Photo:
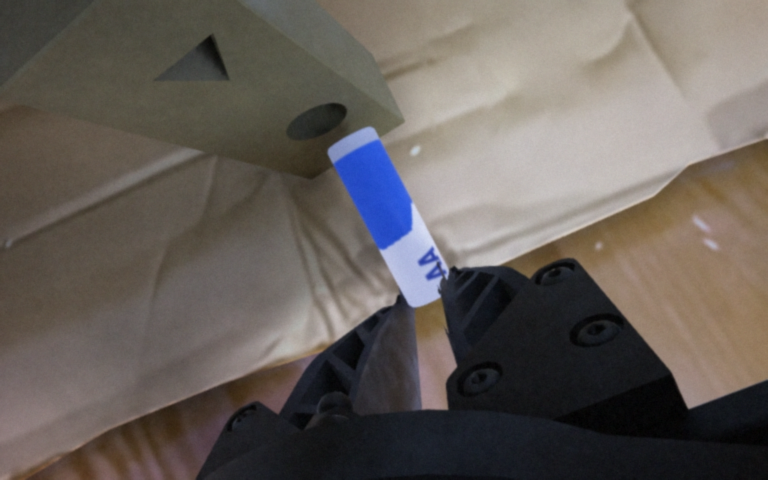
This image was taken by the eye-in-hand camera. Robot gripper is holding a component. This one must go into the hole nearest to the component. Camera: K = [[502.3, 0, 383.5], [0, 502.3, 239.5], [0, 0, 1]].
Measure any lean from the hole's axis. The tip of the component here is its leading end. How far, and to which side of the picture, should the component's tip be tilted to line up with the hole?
3.4° to the right

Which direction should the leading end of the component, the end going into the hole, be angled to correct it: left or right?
right

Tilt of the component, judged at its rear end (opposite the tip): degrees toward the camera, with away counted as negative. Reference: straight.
-14.3°

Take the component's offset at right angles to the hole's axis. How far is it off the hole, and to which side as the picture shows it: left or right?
6 mm to the right
